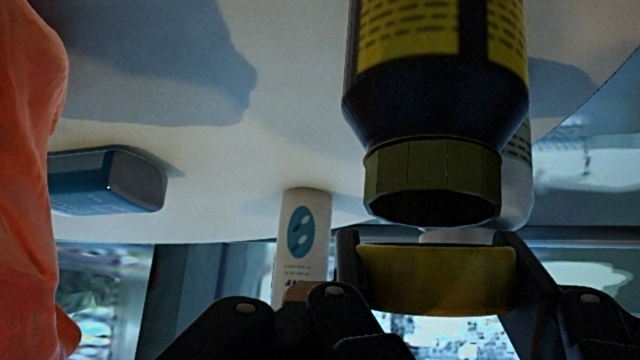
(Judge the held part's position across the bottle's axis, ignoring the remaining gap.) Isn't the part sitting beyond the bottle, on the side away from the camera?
Yes
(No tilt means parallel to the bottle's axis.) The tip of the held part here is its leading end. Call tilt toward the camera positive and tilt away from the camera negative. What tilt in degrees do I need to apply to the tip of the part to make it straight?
-16°
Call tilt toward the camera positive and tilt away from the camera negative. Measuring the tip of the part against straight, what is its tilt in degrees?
+16°
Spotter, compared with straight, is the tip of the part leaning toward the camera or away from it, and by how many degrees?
Toward the camera, 16°
